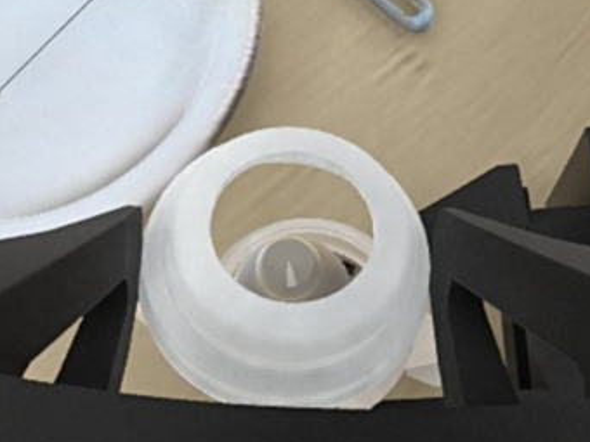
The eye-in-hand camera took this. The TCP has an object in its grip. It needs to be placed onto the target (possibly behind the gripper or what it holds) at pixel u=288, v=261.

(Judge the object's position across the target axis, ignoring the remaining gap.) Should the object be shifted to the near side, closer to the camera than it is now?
No

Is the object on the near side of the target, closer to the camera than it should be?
Yes

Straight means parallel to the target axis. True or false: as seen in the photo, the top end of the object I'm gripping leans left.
False

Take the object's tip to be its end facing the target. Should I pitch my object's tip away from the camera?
Yes.

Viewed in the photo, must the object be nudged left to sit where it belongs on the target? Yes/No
No

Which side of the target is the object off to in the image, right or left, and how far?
Left, 1.2 mm
